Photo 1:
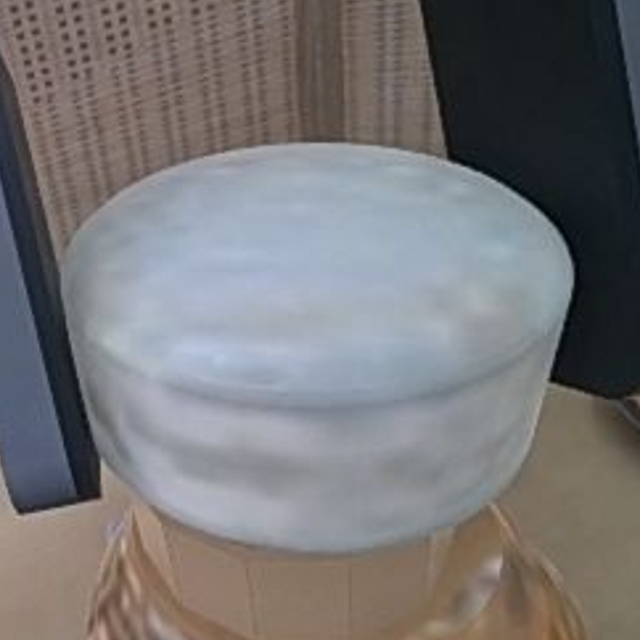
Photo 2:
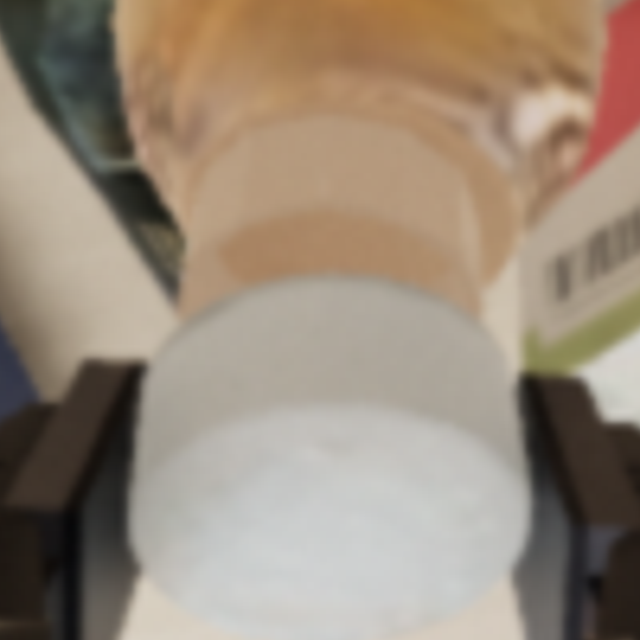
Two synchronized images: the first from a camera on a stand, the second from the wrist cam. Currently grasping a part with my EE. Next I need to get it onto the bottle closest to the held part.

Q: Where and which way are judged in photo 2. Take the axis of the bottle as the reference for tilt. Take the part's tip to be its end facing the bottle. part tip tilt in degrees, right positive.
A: -5
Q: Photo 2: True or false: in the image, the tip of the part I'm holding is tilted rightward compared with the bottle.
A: False
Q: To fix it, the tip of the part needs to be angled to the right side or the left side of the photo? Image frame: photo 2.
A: It needs to be angled to the right side.
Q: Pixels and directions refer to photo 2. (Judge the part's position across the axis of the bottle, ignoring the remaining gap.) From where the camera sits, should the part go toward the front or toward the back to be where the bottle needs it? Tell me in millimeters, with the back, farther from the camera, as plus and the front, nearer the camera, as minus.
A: -3.5 mm
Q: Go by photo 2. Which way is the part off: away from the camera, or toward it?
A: away
